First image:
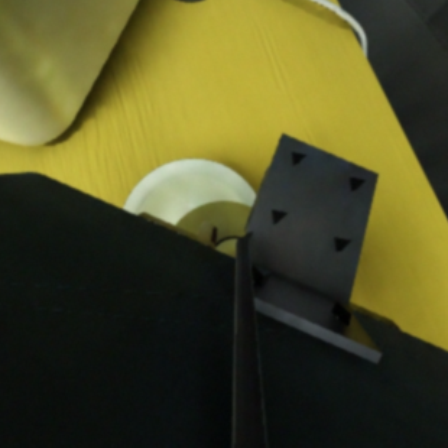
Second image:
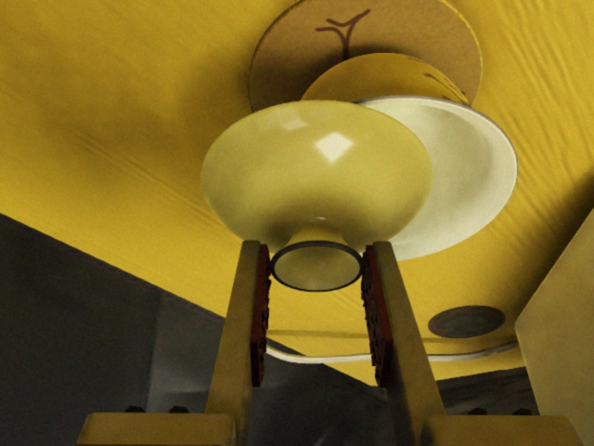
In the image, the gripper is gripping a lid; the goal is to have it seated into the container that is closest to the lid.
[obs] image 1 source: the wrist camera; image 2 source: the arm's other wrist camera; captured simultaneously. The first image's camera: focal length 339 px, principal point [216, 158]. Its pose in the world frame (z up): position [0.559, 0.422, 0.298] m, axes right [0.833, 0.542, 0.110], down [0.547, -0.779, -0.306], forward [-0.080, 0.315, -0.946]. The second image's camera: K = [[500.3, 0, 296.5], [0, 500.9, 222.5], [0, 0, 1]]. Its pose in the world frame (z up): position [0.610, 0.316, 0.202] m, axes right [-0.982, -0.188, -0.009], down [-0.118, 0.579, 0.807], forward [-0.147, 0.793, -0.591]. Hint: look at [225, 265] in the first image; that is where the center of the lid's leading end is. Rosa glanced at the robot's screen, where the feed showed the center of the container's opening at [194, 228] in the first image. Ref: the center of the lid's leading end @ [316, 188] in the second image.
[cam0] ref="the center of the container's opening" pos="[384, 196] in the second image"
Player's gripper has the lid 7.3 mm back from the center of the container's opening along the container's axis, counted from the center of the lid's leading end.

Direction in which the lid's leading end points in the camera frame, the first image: [-0.12, 0.31, 0.94]
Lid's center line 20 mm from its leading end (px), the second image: [316, 238]
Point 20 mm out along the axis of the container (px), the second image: [389, 242]
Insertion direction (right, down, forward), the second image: [0.01, -0.81, 0.59]
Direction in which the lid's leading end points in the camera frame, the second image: [0.01, -0.81, 0.59]
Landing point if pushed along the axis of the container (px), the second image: [315, 171]
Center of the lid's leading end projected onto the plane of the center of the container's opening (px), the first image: [224, 265]

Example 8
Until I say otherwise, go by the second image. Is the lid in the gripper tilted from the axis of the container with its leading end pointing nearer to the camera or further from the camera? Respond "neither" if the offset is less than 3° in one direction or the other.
neither

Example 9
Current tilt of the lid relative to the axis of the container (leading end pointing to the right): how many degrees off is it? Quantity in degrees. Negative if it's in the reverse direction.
0

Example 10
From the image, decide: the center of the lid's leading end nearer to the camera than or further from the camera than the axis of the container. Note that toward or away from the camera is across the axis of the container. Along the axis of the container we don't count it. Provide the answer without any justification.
Nearer

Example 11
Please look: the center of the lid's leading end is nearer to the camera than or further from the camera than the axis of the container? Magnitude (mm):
Nearer, 16.2 mm
